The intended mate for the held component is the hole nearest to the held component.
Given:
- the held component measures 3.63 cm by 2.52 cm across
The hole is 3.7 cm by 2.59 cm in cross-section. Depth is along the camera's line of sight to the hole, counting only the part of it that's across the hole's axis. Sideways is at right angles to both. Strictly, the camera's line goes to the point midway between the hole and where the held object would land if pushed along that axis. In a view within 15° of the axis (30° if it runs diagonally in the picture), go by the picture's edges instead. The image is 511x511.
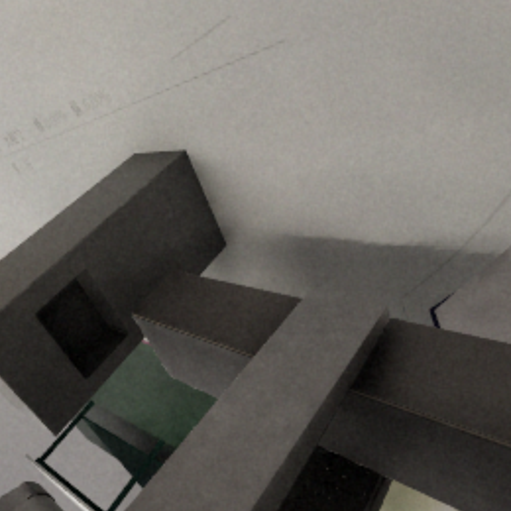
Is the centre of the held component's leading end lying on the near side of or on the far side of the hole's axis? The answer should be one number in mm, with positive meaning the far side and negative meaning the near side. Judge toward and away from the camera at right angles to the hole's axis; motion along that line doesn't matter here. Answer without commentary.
+21.7
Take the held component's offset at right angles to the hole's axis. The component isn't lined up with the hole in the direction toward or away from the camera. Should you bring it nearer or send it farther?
Nearer
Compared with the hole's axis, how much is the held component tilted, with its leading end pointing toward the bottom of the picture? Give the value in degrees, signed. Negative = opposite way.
-1.4
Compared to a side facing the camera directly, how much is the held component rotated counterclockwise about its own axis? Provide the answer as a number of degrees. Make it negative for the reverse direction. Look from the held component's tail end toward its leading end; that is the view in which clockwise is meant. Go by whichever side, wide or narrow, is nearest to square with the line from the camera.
-31.9
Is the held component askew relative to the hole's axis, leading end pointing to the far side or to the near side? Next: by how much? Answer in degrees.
far side, 1.4 degrees
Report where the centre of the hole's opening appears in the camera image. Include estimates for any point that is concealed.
(85, 325)
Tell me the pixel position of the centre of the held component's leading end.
(171, 323)
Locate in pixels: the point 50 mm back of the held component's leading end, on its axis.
(275, 359)
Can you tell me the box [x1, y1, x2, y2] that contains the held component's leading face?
[128, 268, 207, 377]
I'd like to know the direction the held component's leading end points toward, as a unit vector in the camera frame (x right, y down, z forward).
[-0.70, -0.13, 0.71]
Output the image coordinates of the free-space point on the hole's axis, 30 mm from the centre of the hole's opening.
(134, 343)
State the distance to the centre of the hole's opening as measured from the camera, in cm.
18.7 cm
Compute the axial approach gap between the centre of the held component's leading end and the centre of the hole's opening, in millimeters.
22.5 mm
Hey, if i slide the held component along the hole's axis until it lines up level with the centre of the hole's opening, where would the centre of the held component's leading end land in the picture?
(135, 312)
